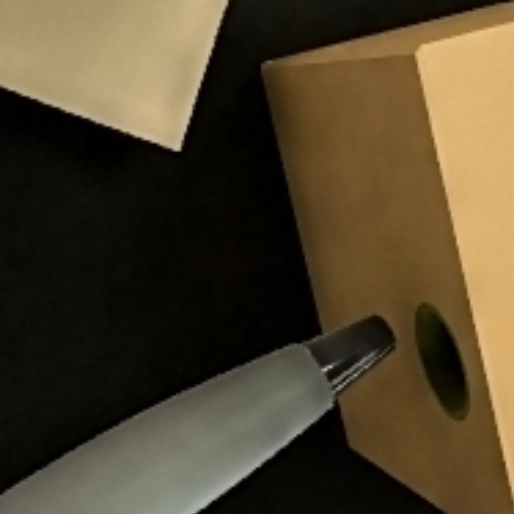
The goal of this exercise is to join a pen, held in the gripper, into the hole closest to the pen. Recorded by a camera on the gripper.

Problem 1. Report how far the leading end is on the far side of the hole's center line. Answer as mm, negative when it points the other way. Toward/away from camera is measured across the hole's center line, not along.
4.6
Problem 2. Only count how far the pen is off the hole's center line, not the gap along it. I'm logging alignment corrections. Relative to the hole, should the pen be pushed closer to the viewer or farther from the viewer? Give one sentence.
It should be pushed closer to the viewer.
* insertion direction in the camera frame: [0.94, -0.26, 0.24]
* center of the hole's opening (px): x=441, y=361
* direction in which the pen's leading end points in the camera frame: [0.84, -0.47, 0.27]
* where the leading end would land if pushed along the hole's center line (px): x=412, y=322
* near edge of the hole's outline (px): x=459, y=357
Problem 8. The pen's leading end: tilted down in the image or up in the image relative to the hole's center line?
up
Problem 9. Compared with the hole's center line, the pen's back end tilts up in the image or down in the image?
down
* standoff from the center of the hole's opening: 2.8 mm
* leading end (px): x=385, y=330
